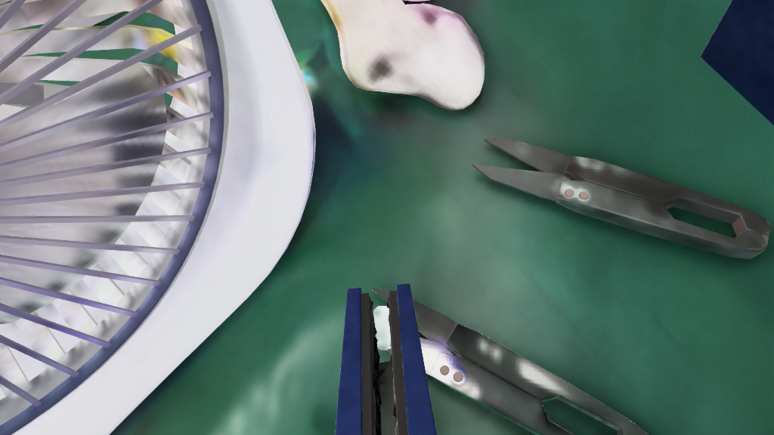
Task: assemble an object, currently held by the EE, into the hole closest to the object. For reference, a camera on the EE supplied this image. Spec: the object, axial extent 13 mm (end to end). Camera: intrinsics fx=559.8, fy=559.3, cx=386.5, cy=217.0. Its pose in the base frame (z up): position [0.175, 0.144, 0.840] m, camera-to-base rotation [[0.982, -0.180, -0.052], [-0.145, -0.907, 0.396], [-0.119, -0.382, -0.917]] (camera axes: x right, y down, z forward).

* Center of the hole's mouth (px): [376, 374]
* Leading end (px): [386, 348]
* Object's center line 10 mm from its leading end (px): [383, 316]
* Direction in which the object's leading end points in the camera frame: [0.09, 0.96, 0.27]
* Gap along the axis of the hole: 7 mm
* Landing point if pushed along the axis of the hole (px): [390, 365]
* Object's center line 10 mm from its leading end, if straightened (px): [379, 321]
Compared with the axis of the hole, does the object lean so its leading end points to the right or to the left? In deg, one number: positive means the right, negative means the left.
-7.4
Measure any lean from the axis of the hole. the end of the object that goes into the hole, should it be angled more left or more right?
right
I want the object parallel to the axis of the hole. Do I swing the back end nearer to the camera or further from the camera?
Nearer
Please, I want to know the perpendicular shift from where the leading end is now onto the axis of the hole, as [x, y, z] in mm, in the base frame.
[-4.3, -2.0, 1.6]
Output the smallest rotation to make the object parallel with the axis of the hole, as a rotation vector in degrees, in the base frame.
[13, -4, 3]
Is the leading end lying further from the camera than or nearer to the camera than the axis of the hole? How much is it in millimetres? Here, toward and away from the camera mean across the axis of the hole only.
2 mm further
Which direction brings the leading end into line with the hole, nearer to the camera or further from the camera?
Nearer
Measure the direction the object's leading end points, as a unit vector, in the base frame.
[-0.10, -0.77, -0.63]
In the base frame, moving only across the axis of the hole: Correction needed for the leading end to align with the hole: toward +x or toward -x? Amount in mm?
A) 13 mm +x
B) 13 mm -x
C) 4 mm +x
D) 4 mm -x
D
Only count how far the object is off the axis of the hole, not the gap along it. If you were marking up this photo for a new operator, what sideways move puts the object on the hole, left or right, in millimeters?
Left, 5 mm
